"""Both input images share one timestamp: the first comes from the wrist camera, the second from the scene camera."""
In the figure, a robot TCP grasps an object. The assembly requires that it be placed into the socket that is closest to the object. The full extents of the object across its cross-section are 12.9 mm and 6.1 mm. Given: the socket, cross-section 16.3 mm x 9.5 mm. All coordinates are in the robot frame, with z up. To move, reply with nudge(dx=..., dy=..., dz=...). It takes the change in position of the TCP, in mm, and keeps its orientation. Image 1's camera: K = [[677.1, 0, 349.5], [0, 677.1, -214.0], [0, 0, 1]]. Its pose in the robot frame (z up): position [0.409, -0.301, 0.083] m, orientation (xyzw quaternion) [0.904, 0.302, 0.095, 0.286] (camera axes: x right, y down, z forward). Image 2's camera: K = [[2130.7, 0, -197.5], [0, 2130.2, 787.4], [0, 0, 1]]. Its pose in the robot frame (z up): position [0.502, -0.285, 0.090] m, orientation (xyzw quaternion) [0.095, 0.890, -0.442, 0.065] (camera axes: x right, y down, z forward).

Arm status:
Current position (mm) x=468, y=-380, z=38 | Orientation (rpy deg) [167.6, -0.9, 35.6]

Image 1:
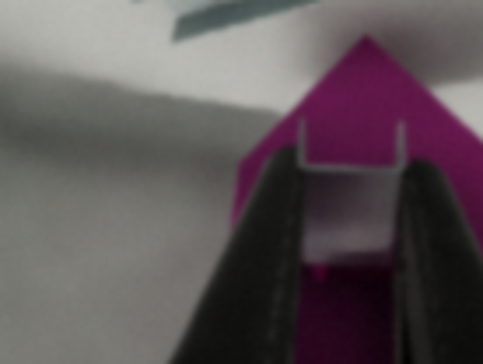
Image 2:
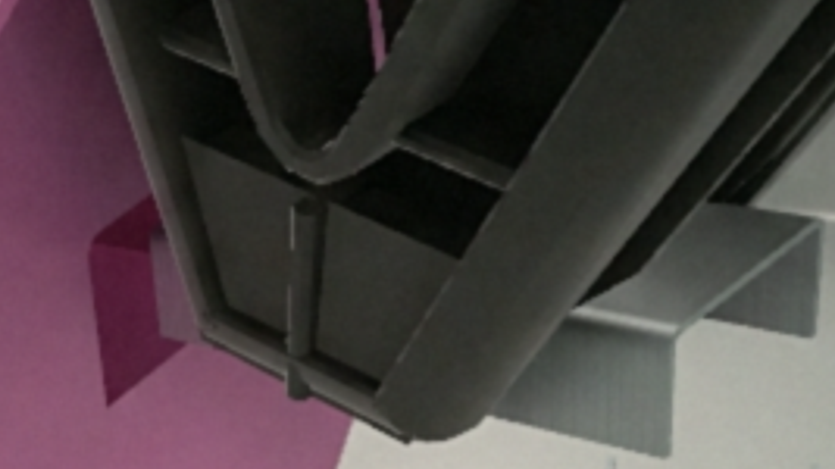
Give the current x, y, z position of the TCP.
x=468, y=-380, z=38
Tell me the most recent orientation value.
[167.6, -0.9, 35.6]
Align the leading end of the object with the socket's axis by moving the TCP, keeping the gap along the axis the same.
nudge(dx=2, dy=2, dz=0)
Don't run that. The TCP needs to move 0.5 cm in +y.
nudge(dx=0, dy=5, dz=0)
